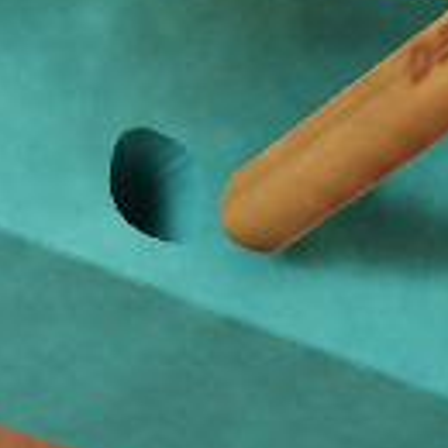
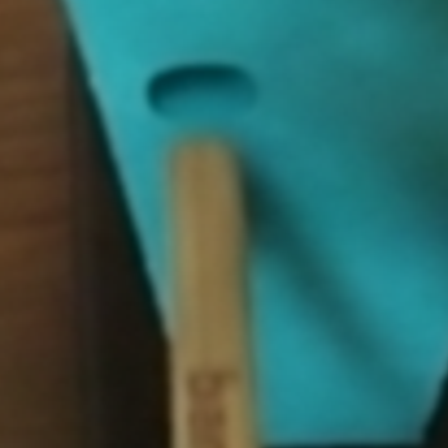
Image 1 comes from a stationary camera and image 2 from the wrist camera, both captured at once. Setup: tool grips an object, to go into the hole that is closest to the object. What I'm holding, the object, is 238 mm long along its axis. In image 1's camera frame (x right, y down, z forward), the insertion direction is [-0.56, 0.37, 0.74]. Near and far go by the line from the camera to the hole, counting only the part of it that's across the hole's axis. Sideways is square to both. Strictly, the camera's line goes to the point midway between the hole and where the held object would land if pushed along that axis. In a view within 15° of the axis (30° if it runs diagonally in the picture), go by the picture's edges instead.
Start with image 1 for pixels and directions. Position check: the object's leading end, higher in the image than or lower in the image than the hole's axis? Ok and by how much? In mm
Lower, 6.6 mm

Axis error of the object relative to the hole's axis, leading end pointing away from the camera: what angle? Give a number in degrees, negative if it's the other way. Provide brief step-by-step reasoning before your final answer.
Leading end at (248, 218)
10 mm back along its center line: (312, 172)
If it were straight, that would be at (317, 173)
The difference has a component of 4.0 px nearer to the camera
At about 8.52 px/mm, that's 4.0 / 8.52 = 0.5 mm
Its tail end leans asin(0.5 / 10) = 3° that way, so its leading end points further from the camera
=> 3

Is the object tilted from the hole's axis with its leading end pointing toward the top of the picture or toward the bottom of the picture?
Down

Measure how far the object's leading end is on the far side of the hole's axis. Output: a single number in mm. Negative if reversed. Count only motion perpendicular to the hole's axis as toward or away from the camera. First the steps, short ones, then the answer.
Image 1: leading end at (248, 218), hole at (158, 185)
Image 2: leading end at (202, 150), hole at (201, 93)
Let g be the gap along the axis, d the offset away from image 1's camera, and s the offset downward in image 1
s ≈ 6.6 mm
In image 1 it looks 4.8 mm out along the axis: 0.67 g + 0.74 d - 0.01 s = 4.8
In image 2 it looks -0.4 mm across the axis (right is positive): 0.75 d - 0.66 s = -0.4
Solving: g = 1.4 mm, d = 5.3 mm
=> 5.3
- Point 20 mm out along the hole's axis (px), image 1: (296, 90)
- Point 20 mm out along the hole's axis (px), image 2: (214, 255)
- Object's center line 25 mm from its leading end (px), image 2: (212, 346)
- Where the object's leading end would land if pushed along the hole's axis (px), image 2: (202, 140)
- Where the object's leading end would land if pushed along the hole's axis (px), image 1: (239, 224)

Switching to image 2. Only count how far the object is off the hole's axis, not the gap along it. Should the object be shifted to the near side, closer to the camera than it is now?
Yes

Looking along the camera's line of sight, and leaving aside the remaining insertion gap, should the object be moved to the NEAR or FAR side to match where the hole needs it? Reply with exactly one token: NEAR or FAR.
NEAR
